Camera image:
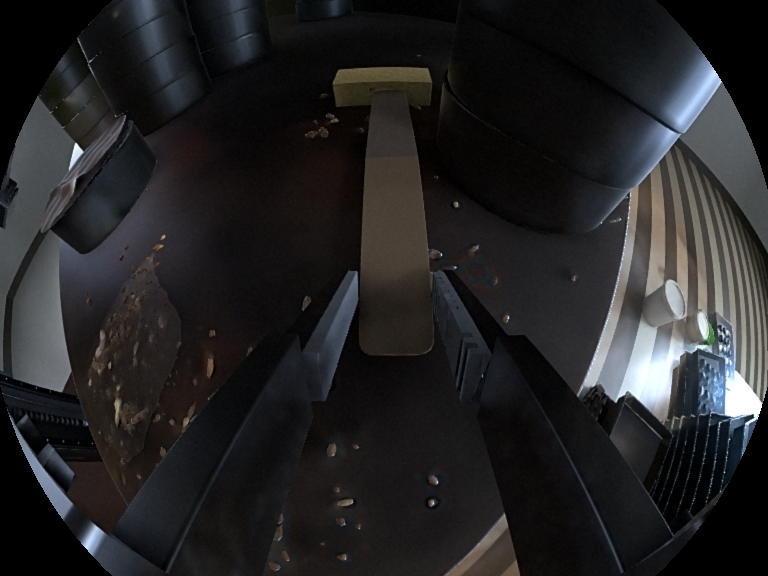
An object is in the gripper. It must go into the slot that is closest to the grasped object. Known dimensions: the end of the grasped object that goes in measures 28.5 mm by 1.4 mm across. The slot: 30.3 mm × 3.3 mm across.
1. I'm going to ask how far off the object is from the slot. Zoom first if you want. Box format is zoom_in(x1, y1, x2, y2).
zoom_in(340, 70, 440, 170)
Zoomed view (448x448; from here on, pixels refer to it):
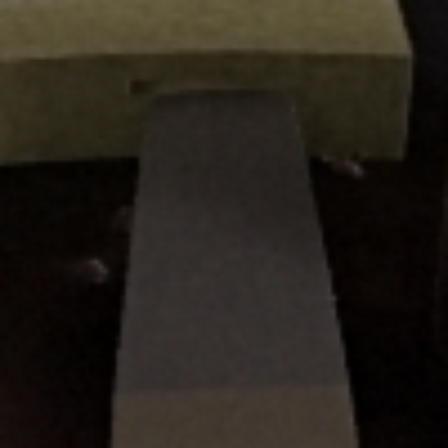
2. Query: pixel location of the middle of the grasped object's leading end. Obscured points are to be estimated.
[219, 92]
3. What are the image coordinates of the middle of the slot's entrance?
[203, 85]
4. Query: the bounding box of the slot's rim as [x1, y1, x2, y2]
[127, 78, 280, 93]
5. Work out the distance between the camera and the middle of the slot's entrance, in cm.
26.6 cm
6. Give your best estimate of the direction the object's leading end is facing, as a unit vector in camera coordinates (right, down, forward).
[0.00, -0.88, 0.48]
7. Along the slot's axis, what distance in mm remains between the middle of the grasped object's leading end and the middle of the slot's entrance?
2.4 mm
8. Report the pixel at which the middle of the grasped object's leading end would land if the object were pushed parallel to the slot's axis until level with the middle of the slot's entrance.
[219, 87]
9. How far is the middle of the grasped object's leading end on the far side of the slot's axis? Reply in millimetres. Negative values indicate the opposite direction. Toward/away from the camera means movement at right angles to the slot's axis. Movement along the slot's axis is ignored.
0.4
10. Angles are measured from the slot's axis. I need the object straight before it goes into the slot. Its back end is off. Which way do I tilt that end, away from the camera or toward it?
Away from the camera.
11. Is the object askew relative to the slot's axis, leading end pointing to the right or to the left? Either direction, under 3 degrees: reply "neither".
neither
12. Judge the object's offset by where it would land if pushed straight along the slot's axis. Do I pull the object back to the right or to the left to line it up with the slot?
left
